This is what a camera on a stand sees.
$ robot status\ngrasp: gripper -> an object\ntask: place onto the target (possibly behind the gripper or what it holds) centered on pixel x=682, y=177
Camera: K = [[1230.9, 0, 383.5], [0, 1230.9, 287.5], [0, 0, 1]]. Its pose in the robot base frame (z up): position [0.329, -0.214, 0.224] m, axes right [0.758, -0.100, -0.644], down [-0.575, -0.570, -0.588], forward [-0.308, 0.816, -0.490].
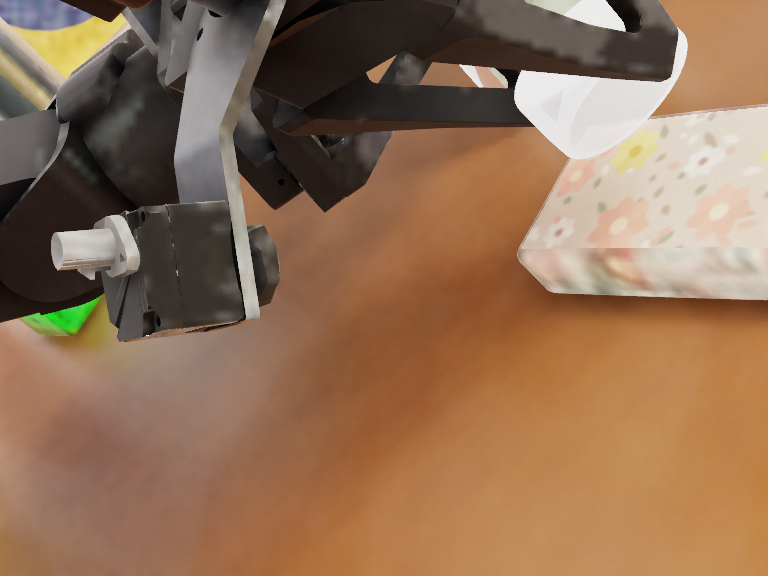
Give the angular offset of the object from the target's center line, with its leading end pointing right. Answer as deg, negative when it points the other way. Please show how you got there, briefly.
Leading end at (623, 94)
10 mm back along its center line: (597, 70)
If it were straight, that would be at (602, 69)
The difference has a component of 4.5 px left
At about 3.91 px/mm, that's 4.5 / 3.91 = 1.2 mm
Its upper end leans asin(1.2 / 10) = 7° that way, so its leading end points right
Final answer: +7
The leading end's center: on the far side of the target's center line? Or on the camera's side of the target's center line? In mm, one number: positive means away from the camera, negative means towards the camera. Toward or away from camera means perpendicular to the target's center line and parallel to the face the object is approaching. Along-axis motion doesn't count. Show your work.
Leading end at (623, 94), target at (682, 177)
Gap along the axis ≈ 32.0 mm
Pushed straight on, it lands at (686, 170)
Its miss has a component of 2.9 px away from the camera
Scale that way ≈ 2.06 px/mm
Offset = 2.9 / 2.06 = 1.4 mm
Final answer: +1.4
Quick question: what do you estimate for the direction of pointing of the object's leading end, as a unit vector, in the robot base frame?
[0.12, -0.10, -0.99]
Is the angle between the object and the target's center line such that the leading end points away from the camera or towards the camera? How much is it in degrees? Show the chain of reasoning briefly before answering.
Leading end at (623, 94)
10 mm back along its center line: (597, 70)
If it were straight, that would be at (602, 69)
The difference has a component of 2.1 px away from the camera
At about 1.84 px/mm, that's 2.1 / 1.84 = 1.1 mm
Its upper end leans asin(1.1 / 10) = 6° that way, so its leading end points towards the camera
Final answer: 6° towards
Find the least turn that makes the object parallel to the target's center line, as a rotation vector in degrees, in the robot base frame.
[6, 7, 0]
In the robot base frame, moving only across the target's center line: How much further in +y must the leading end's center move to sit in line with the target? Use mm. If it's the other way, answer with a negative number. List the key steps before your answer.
Move right ≈ -2.0 mm, along [1.00, 0.08, 0.00]
Move away from the camera ≈ -1.4 mm, along [-0.08, 1.00, 0.00]
y: -2.0 × 0.08 + -1.4 × 1.0 = -1.6 mm
Final answer: -1.6
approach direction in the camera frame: [0.64, 0.59, 0.49]
